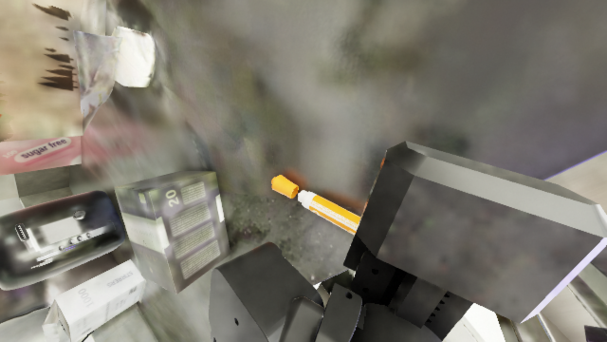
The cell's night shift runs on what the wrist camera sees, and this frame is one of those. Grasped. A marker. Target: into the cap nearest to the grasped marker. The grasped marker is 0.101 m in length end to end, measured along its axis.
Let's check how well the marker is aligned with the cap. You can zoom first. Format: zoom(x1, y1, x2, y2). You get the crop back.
zoom(240, 140, 340, 240)
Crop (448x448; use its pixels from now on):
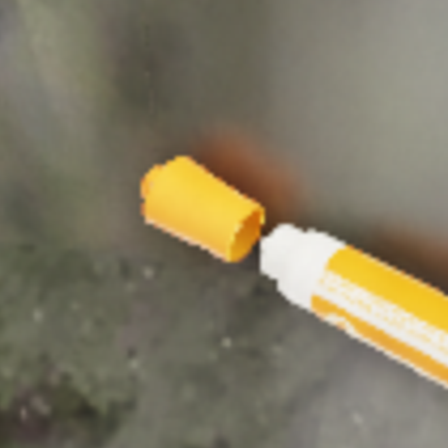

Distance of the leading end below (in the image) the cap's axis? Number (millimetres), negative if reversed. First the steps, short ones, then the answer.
Leading end at (261, 241), cap at (246, 234)
Gap along the axis ≈ 4.2 mm
Pushed straight in, it lands at (247, 233)
Its miss has a component of 1.5 px up in the image
Scale that way ≈ 4.25 px/mm
Offset = 1.5 / 4.25 = 0.4 mm
Answer: -0.4
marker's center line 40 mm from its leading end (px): (410, 320)
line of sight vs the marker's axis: 65 degrees
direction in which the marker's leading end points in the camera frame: [-0.81, -0.38, 0.45]
